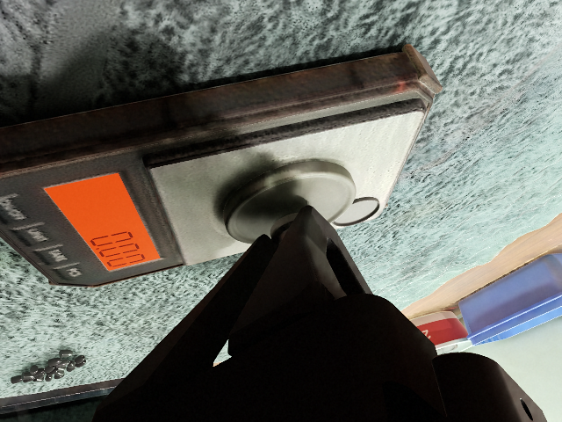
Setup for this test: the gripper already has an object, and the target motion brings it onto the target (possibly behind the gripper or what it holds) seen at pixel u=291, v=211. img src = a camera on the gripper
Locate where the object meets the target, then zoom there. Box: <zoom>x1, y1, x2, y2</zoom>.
<zoom>170, 120, 390, 340</zoom>
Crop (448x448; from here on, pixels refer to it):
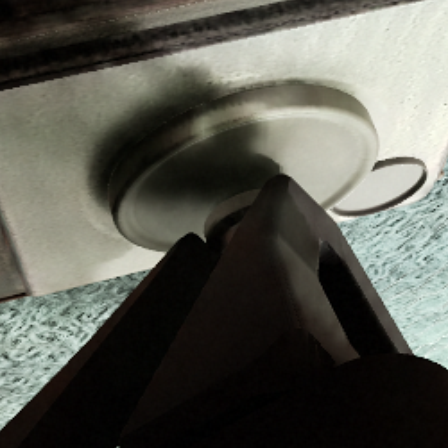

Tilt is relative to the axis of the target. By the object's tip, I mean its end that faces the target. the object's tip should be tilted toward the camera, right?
yes

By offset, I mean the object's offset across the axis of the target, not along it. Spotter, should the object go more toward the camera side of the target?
Yes

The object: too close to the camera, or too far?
Too far

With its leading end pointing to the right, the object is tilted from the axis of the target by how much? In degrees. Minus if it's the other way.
0.8

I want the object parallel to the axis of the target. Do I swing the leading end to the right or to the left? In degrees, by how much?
left, 0.8°

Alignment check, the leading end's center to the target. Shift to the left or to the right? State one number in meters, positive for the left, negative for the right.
-0.001

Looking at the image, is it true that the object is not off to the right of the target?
Yes

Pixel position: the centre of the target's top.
(247, 185)

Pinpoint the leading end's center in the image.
(252, 218)

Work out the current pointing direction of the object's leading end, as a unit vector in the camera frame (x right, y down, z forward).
[-0.24, -0.78, 0.58]

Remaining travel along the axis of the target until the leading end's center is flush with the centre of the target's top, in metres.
0.005 m

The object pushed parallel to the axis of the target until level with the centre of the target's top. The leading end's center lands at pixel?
(244, 194)

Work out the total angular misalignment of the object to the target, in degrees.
8.3°
